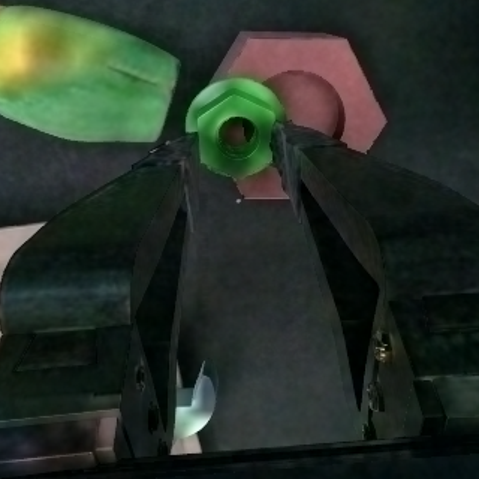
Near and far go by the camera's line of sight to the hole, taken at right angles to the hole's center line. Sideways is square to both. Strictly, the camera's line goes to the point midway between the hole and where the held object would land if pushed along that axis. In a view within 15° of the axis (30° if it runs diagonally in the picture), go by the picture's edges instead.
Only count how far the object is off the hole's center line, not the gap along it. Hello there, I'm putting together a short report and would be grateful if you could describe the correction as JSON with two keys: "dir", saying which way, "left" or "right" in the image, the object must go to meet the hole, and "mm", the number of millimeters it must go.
{"dir": "right", "mm": 17.7}
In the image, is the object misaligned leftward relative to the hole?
Yes
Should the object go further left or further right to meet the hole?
right
